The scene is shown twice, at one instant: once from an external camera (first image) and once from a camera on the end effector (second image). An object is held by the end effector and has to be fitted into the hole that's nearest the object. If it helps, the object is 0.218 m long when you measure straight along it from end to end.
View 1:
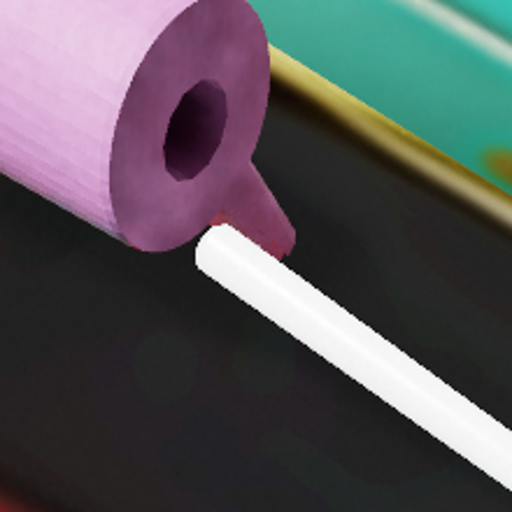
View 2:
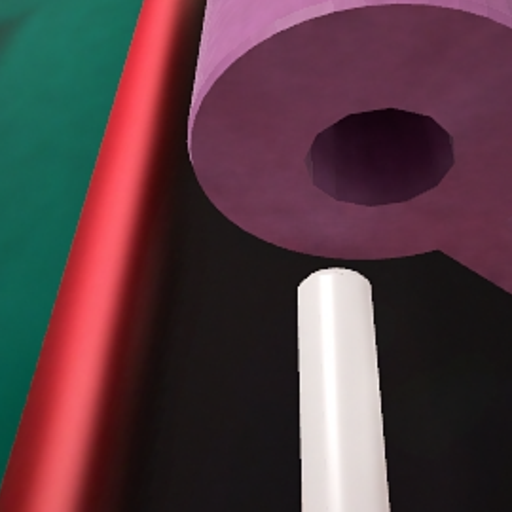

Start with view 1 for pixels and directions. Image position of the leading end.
(207, 242)

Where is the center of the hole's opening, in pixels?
(196, 131)

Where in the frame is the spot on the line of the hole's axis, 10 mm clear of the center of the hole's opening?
(305, 196)

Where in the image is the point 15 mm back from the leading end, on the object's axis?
(354, 348)

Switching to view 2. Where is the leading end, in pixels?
(333, 277)

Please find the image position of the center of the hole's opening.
(380, 161)

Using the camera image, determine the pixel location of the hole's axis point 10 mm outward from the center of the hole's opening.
(398, 321)

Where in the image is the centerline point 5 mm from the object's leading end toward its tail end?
(337, 356)

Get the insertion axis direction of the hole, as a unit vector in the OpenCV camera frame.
[-0.03, -0.77, 0.64]

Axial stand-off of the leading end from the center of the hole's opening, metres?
0.0032 m

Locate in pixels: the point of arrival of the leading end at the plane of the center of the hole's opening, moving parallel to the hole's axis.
(331, 236)

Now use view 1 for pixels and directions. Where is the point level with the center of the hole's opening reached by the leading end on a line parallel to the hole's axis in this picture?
(173, 222)

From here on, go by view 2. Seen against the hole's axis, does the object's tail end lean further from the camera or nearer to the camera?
Further

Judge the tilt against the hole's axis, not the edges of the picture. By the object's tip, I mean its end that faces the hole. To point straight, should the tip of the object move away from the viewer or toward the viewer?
away

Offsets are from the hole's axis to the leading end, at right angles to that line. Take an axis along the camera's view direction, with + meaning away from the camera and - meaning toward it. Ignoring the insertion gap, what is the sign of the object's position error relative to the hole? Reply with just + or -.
+

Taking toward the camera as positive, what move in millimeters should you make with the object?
7.4 mm

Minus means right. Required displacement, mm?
-3.4 mm

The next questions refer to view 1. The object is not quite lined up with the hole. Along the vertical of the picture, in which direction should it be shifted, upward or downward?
Upward

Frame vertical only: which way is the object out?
Toward the bottom
